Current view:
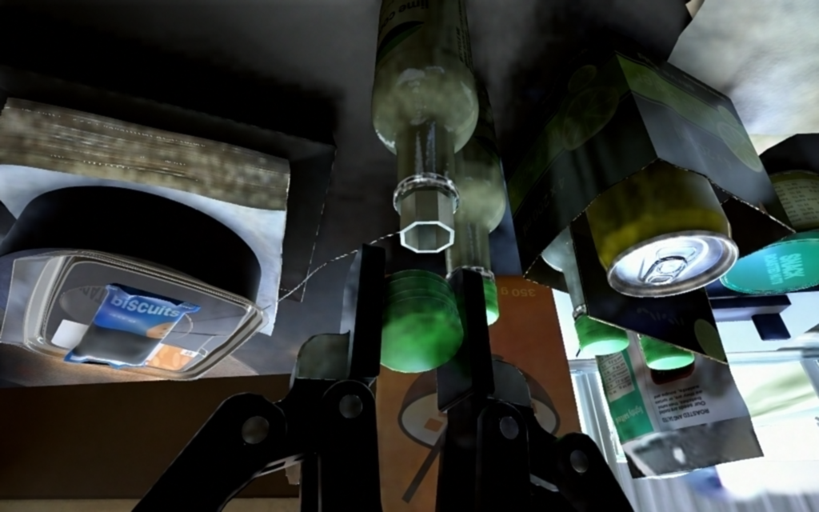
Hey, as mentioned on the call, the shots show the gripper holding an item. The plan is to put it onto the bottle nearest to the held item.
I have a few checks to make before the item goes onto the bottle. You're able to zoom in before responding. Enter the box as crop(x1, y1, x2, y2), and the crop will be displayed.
crop(260, 90, 530, 360)
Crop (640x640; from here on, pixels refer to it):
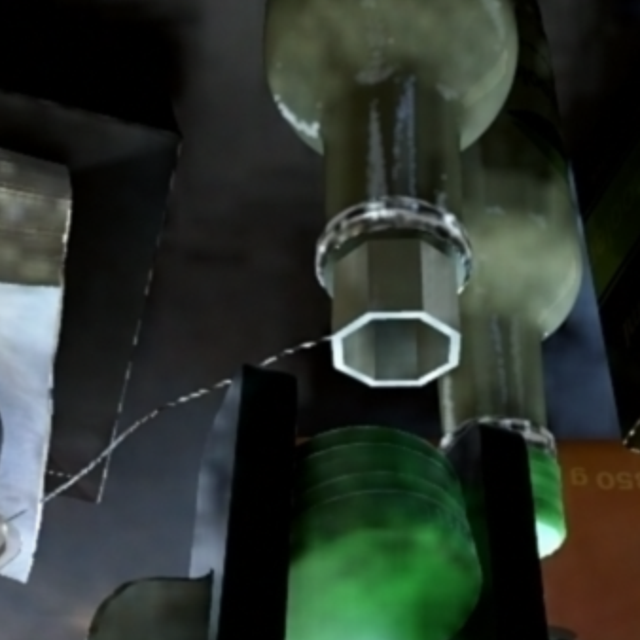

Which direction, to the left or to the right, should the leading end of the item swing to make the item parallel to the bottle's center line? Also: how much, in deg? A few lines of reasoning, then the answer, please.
Leading end at (355, 498)
10 mm back along its center line: (365, 557)
If it were straight, that would be at (355, 573)
The difference has a component of 10.7 px to the right
At about 8.47 px/mm, that's 10.7 / 8.47 = 1.3 mm
Its tail end leans asin(1.3 / 10) = 7° that way, so its leading end points to the left
Answer: right, 7°

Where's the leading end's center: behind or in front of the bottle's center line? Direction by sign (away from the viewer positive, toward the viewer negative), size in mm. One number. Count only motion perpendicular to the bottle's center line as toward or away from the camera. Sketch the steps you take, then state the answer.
Leading end at (355, 498), bottle at (396, 350)
Gap along the axis ≈ 31.7 mm
Pushed straight on, it lands at (356, 298)
Its miss has a component of 52.4 px toward the viewer
Scale that way ≈ 4.09 px/mm
Offset = 52.4 / 4.09 = 12.8 mm
Answer: -12.8

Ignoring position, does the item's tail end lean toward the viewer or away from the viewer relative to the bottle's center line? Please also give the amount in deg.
toward, 20°
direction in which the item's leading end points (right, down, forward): [-0.11, -0.60, 0.79]
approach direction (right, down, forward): [0.01, -0.84, 0.54]
